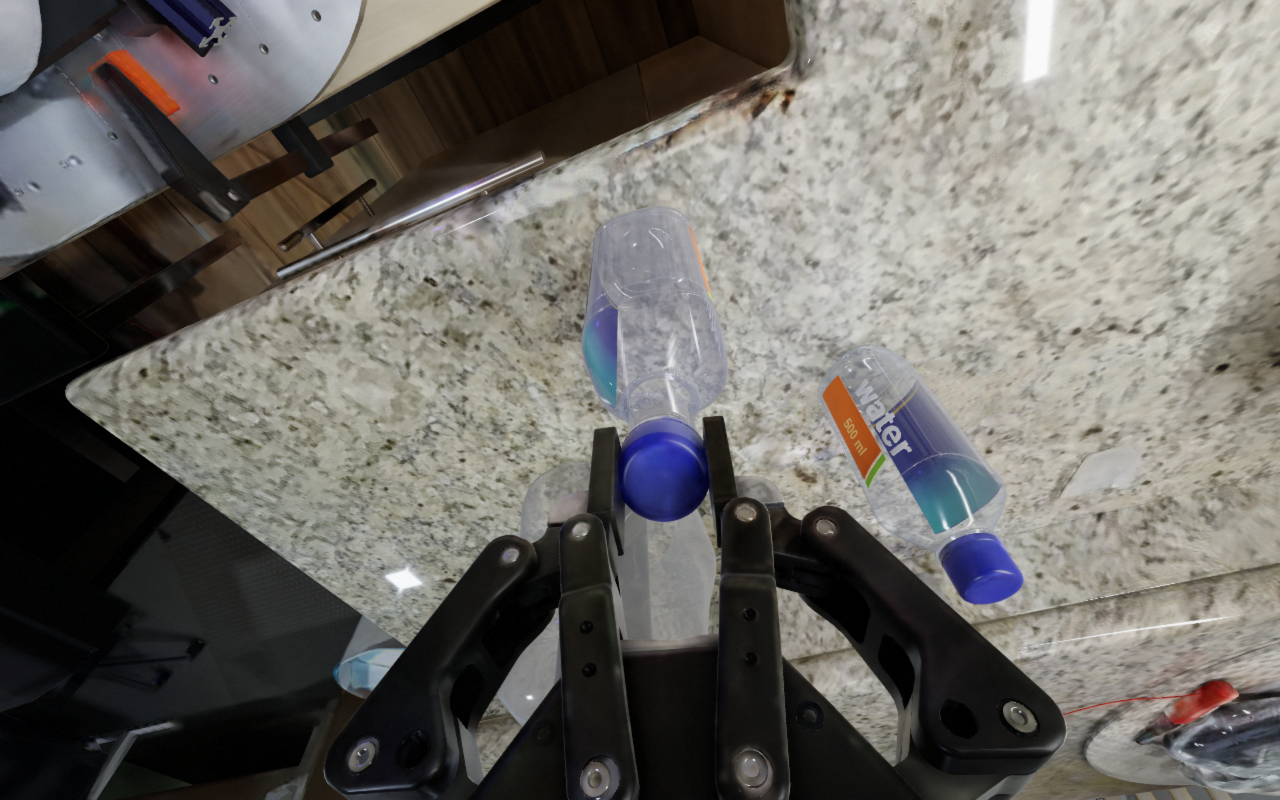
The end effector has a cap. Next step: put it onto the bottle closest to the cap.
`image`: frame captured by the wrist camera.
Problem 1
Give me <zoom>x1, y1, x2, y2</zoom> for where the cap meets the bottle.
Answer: <zoom>590, 370, 760, 540</zoom>
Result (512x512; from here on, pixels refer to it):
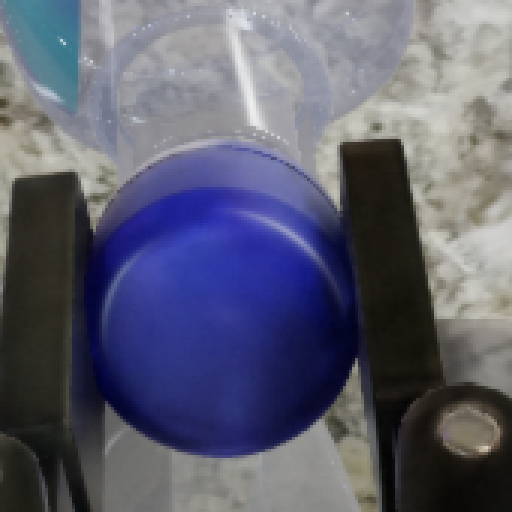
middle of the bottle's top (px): (219, 202)
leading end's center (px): (221, 264)
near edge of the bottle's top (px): (212, 123)
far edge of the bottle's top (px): (225, 275)
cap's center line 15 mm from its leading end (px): (219, 306)
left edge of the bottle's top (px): (117, 210)
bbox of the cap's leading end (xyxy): [91, 137, 351, 386]
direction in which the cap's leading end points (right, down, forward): [0.05, -0.20, 0.98]
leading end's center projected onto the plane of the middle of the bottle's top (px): (215, 199)
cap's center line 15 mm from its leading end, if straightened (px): (229, 359)
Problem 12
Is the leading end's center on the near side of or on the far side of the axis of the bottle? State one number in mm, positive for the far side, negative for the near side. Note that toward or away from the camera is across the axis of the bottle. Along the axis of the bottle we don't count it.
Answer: -1
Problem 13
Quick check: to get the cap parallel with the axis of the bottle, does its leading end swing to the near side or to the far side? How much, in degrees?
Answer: 27° to the near side
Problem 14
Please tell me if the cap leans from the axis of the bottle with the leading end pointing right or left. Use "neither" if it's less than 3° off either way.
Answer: neither
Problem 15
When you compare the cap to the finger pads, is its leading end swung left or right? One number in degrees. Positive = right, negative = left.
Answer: 0
